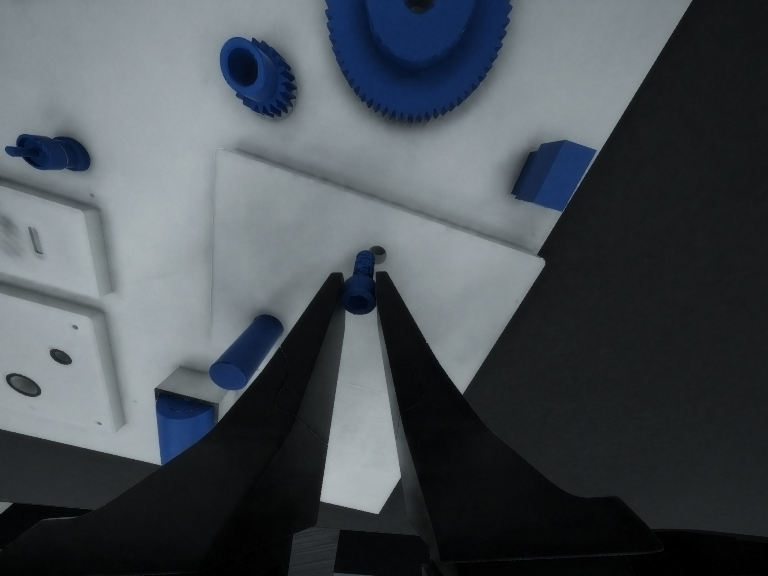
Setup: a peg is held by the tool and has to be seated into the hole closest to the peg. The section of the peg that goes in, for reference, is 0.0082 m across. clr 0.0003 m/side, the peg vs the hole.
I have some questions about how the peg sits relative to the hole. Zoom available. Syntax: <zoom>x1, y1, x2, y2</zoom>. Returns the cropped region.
<zoom>310, 220, 410, 320</zoom>
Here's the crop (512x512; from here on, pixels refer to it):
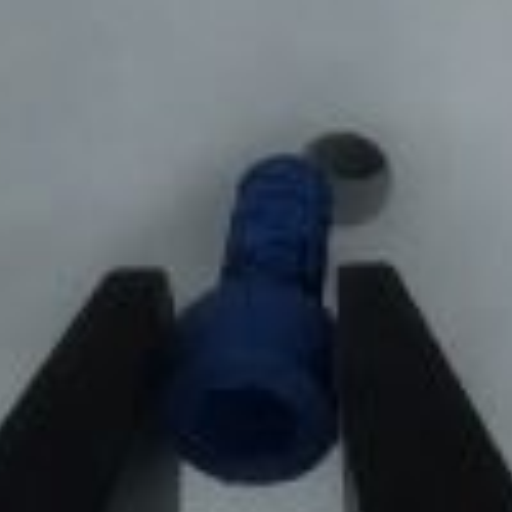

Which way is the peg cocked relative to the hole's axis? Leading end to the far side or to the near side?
Near side

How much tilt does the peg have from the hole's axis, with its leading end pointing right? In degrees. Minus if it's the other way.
-5

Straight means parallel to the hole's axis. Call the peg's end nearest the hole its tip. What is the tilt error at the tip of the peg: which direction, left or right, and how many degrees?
Left, 5°

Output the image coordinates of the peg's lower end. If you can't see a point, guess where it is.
[286, 192]

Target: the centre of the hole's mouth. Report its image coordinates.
[342, 180]

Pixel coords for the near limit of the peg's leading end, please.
[298, 152]

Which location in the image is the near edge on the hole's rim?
[356, 135]

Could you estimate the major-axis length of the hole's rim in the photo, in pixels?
98 px

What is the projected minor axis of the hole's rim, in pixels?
93 px

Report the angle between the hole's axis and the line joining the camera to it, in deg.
18°

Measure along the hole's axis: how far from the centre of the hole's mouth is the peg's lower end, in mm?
8 mm

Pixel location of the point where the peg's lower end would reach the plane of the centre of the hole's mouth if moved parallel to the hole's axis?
[295, 164]
